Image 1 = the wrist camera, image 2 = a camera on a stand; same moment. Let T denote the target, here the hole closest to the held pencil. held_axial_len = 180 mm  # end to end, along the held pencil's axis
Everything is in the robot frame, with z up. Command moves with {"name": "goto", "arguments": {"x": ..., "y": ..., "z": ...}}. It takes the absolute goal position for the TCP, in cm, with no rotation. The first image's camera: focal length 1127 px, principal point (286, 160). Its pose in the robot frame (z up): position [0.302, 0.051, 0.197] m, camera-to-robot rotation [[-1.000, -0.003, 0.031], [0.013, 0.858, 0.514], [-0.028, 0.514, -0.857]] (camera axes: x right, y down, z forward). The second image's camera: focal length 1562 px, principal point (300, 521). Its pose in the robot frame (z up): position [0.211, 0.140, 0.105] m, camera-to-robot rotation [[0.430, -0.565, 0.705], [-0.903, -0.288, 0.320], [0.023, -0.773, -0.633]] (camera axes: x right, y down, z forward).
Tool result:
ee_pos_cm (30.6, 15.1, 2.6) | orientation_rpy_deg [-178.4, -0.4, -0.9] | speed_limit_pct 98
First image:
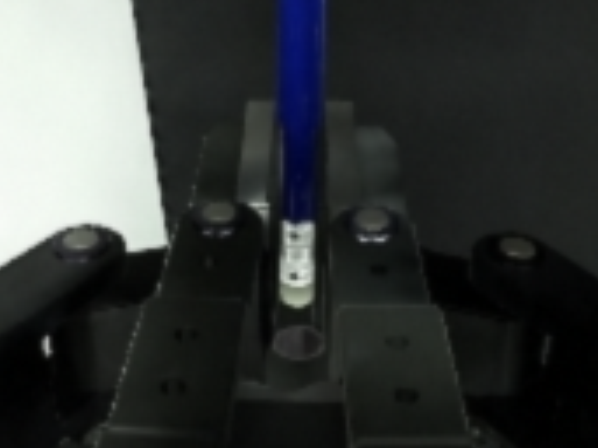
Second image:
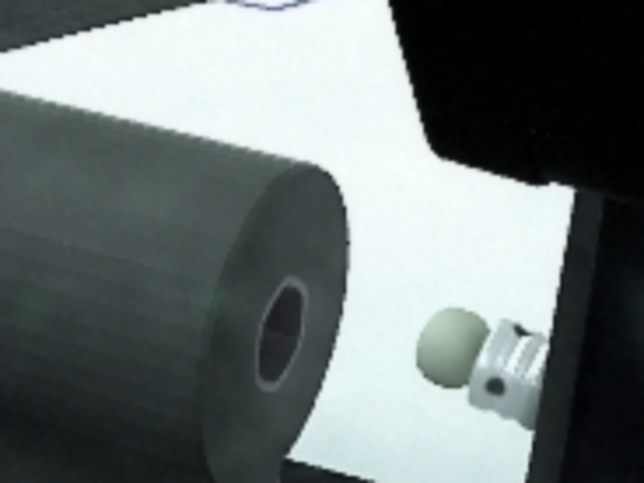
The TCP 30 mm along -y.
{"name": "goto", "arguments": {"x": 30.6, "y": 12.1, "z": 2.6}}
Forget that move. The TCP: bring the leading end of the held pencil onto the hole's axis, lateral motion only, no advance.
{"name": "goto", "arguments": {"x": 30.6, "y": 15.1, "z": 2.3}}
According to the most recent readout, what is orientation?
[-178.4, -0.4, -0.9]
